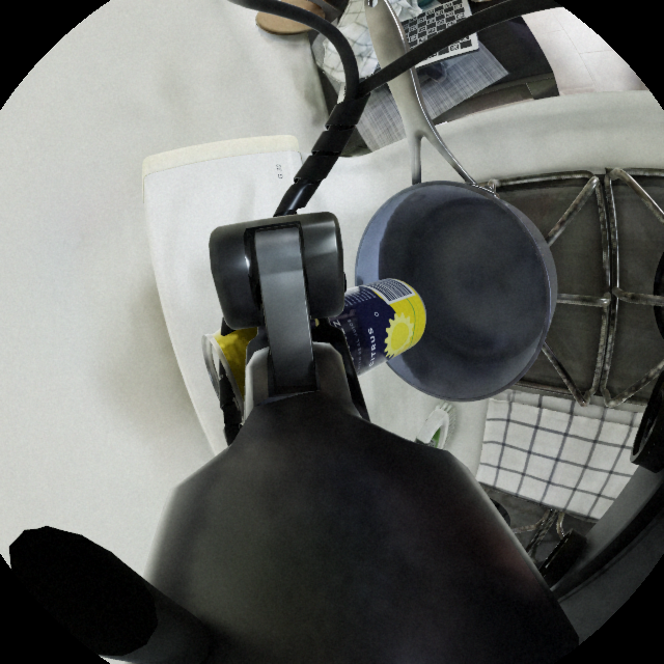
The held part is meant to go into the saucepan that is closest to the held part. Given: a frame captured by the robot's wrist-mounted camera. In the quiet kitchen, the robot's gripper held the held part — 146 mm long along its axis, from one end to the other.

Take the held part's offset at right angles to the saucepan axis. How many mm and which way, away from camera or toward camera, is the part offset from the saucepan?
34.3 mm away from the camera.
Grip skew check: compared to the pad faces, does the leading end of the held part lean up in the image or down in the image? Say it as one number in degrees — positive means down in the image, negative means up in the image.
0
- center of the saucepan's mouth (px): [435, 297]
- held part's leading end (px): [400, 311]
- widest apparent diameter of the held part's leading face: 62 px
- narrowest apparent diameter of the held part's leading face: 47 px
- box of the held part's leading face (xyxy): [377, 281, 427, 341]
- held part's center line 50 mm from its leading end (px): [356, 330]
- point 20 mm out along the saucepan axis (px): [420, 304]
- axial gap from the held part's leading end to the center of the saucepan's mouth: 1.4 mm
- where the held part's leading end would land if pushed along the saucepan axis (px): [401, 311]
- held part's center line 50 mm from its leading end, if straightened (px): [356, 330]
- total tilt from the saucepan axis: 0°
